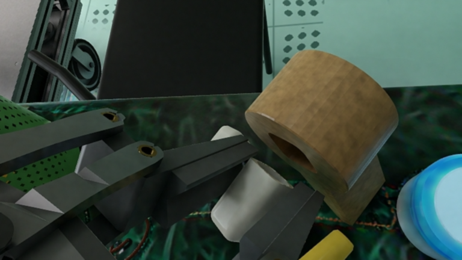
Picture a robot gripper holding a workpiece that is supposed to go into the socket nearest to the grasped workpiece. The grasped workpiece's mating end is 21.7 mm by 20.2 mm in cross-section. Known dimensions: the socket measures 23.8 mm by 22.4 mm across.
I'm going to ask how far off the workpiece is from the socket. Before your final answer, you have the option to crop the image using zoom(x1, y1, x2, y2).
zoom(180, 110, 330, 260)
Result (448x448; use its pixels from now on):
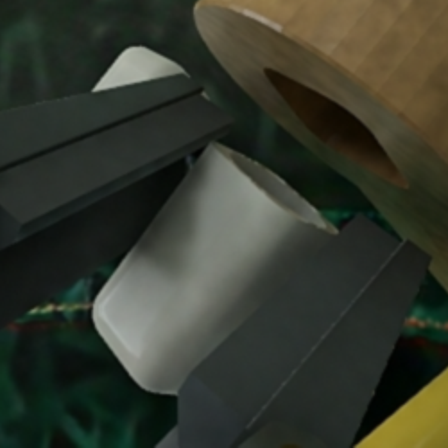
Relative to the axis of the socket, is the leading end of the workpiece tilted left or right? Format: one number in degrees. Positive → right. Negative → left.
-3
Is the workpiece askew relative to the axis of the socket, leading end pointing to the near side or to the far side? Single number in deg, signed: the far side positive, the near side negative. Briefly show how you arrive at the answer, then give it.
If it were straight, the workpiece would be seen about 83° from end-on
It's seen about 98° from end-on
Its tail end leans 98 - 83 = 15° to the far side, so its leading end points to the near side
Answer: -15
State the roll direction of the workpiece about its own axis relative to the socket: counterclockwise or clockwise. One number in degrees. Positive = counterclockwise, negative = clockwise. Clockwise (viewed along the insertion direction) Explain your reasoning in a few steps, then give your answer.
Across its leading end, its midline runs from x=237, y=152 to x=321, y=226
Matched to the socket, that would run from x=241, y=154 to x=317, y=224
So it's rolled about 7° clockwise
Answer: -7
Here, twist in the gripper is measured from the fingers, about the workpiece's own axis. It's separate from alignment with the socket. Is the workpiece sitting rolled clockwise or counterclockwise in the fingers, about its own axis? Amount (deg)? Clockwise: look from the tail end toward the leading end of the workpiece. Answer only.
22° counterclockwise
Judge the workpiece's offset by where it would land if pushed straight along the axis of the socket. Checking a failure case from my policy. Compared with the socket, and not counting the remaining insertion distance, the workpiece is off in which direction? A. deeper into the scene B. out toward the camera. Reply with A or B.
A
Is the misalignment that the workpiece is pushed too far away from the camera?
Yes
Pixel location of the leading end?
x=277, y=187
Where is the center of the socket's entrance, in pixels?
x=334, y=128
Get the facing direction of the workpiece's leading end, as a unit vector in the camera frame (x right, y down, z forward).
[0.58, -0.81, -0.10]
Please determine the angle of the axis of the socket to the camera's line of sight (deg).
78
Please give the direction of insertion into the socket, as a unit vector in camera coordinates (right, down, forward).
[0.65, -0.75, 0.15]
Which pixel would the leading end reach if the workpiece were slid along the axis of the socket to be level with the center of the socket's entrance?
x=325, y=128
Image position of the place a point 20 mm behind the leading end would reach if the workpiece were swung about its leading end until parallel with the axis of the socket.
x=194, y=289
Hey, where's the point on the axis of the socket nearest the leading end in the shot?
x=285, y=188
